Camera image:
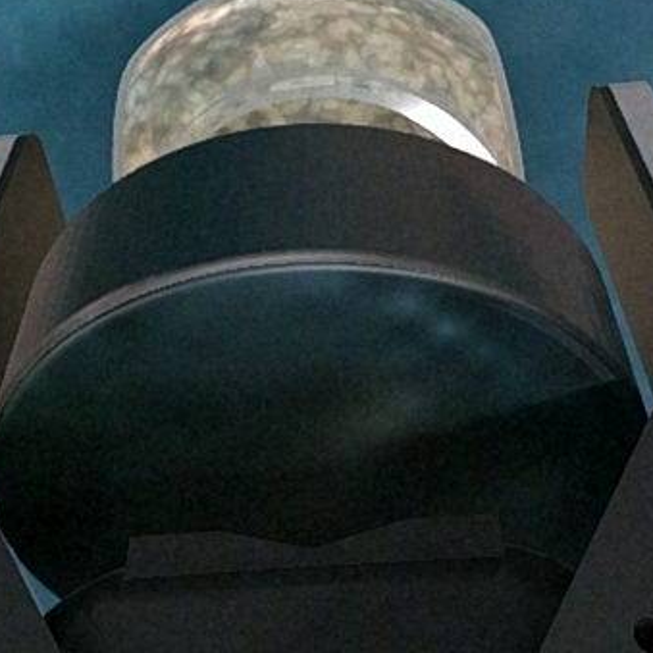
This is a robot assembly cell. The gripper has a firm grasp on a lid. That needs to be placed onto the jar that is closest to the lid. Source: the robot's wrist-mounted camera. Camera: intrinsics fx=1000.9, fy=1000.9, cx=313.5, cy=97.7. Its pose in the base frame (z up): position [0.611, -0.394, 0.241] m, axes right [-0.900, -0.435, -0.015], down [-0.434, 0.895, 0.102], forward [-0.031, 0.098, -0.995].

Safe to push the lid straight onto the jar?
Not yet. Swing the lid's back end 27° nearer to the camera, pivoting on its leading end. Then guide it straight on.

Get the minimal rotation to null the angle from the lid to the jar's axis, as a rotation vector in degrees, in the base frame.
[24, 13, 0]

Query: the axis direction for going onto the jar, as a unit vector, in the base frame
[0.00, 0.00, -1.00]

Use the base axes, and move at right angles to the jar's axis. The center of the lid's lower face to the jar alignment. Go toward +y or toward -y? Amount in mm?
0 mm

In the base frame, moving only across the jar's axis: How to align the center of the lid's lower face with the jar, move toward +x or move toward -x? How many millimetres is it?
-x, 1 mm
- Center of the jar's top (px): (324, 283)
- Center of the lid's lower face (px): (318, 356)
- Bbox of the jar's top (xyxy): [118, 77, 532, 481]
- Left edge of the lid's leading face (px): (30, 354)
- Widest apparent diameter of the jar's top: 417 px
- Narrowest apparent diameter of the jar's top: 401 px
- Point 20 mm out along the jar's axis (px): (323, 328)
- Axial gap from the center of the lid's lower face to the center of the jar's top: 31 mm
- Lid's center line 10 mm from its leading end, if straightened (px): (317, 390)
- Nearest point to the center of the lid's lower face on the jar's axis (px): (323, 361)
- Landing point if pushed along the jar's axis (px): (321, 279)
